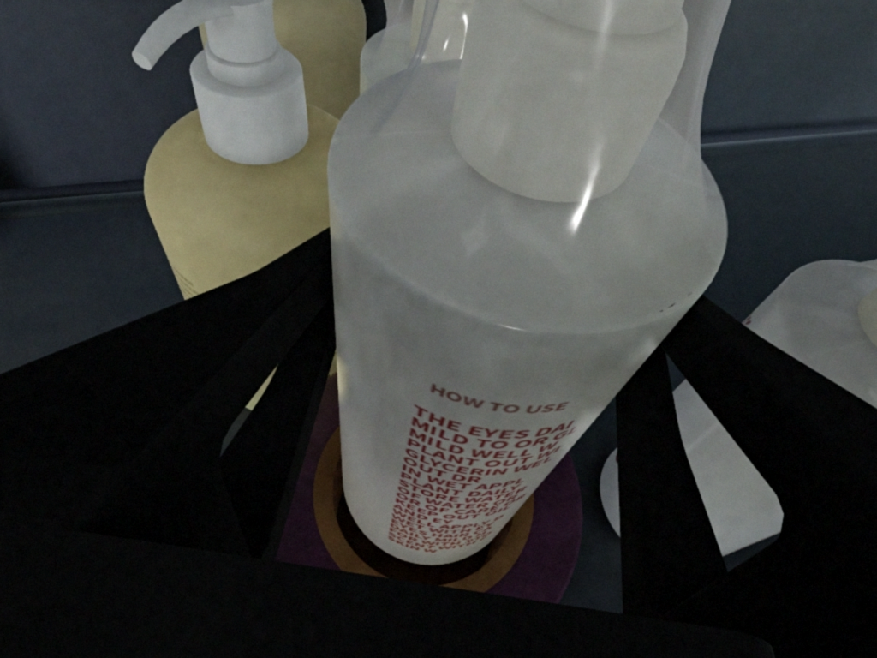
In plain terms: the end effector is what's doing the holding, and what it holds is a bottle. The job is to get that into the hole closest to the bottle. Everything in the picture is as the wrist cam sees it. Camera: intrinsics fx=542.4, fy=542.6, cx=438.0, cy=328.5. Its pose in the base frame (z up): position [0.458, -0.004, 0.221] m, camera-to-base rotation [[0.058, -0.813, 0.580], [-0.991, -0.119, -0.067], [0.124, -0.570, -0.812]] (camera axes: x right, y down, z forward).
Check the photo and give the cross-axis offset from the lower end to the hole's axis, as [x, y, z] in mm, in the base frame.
[-3.6, 0.8, 0.0]
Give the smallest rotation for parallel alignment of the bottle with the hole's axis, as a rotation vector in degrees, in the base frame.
[0, 0, 0]
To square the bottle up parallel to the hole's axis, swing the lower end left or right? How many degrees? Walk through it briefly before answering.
Lower end at (429, 474)
50 mm back along its center line: (450, 411)
If it were straight, that would be at (450, 409)
The difference has a component of 1.2 px right
At about 3.72 px/mm, that's 1.2 / 3.72 = 0.3 mm
Its tail end leans asin(0.3 / 50) = 0° that way
Final answer: 0°
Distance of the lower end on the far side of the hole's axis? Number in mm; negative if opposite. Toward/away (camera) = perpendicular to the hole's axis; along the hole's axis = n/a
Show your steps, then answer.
Lower end at (429, 474), hole at (426, 486)
Gap along the axis ≈ 1.4 mm
Pushed straight in, it lands at (429, 476)
Its miss has a component of 10.3 px away from the camera
Scale that way ≈ 2.82 px/mm
Offset = 10.3 / 2.82 = 3.7 mm
Final answer: 3.7
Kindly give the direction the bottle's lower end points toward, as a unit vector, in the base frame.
[0.01, 0.00, -1.00]
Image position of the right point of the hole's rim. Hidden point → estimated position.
(514, 515)
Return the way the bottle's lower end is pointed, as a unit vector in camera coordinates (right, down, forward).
[-0.13, 0.56, 0.82]
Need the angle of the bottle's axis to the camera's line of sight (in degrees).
20°
